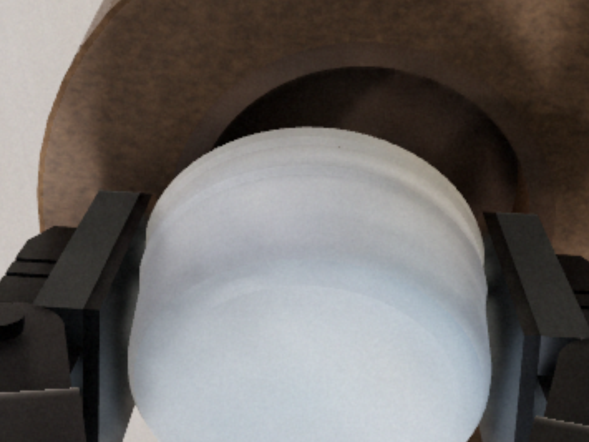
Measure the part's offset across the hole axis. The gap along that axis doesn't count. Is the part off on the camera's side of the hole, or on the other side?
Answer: the camera's side
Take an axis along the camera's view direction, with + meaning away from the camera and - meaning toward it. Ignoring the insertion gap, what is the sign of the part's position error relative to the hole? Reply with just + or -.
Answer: -
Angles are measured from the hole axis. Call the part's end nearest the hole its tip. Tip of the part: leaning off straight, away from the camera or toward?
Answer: Toward
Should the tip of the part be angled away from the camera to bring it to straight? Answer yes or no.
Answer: yes
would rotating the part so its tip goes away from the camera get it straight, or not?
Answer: yes
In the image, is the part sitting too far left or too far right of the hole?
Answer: Left
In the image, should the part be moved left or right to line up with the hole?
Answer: Right
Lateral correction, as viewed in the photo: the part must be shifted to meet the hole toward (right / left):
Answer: Right
